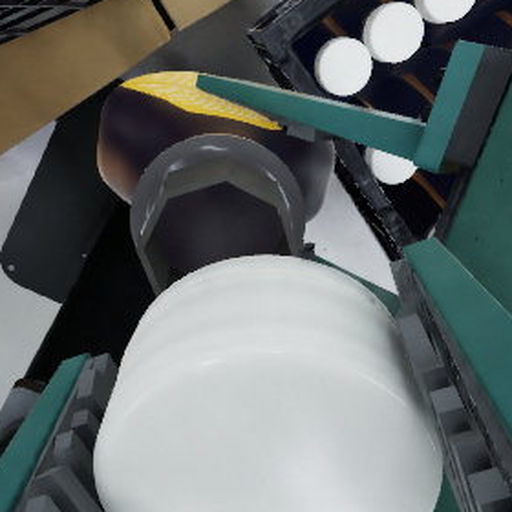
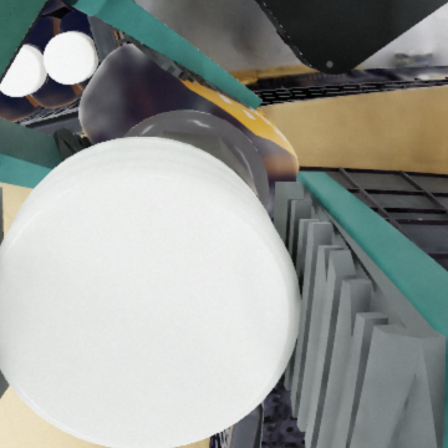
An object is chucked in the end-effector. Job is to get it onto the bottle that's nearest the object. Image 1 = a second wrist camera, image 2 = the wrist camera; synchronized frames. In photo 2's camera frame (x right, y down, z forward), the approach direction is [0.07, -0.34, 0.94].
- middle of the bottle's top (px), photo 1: [218, 255]
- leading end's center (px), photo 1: [266, 375]
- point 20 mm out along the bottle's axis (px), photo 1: [221, 305]
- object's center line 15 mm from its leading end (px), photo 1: [267, 464]
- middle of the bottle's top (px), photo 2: [183, 219]
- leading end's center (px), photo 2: [142, 266]
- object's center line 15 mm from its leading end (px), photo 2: [142, 315]
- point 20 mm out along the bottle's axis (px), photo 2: [178, 258]
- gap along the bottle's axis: 35 mm
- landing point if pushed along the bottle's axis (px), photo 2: [161, 195]
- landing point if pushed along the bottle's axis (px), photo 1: [248, 268]
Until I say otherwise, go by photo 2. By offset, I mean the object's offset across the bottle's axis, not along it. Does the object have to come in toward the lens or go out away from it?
out
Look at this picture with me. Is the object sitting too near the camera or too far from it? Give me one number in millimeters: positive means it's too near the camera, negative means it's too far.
+4 mm
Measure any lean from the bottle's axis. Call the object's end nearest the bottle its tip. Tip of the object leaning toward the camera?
No
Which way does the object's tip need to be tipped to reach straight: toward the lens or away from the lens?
Toward the lens, by 2°.
